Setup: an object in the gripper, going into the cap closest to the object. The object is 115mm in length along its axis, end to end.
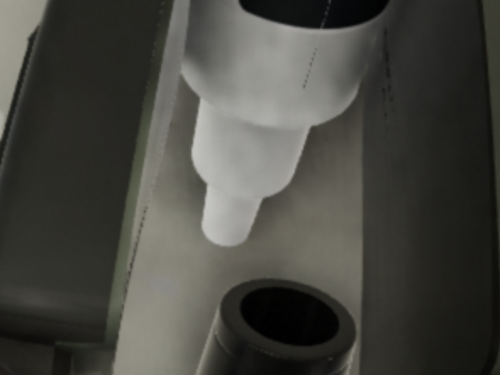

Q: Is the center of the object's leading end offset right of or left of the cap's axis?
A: Left
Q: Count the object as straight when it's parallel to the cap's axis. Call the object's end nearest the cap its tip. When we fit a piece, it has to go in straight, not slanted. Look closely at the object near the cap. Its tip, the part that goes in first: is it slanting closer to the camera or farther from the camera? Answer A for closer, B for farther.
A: B
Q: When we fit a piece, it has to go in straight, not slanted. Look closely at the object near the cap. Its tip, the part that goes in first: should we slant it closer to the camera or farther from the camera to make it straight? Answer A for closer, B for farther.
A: A
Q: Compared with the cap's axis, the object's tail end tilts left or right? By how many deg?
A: 3° right
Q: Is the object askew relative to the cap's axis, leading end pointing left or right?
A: Left
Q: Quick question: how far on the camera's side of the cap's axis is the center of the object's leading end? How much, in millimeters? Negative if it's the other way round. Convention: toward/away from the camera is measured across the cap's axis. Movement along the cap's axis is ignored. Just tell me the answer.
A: -5
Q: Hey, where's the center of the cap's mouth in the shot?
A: [289, 315]
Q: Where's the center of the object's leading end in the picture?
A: [224, 233]
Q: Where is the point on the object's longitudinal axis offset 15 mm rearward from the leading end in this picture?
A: [248, 138]
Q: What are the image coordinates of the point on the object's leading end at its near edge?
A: [218, 250]
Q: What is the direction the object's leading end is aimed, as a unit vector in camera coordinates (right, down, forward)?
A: [-0.19, 0.79, 0.58]
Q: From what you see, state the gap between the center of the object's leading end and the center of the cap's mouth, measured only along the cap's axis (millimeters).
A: 6
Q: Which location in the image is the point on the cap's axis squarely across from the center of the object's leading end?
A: [301, 272]
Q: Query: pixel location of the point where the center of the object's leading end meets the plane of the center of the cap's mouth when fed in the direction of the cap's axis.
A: [214, 274]
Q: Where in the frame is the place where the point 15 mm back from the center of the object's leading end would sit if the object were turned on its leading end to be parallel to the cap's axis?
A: [251, 108]
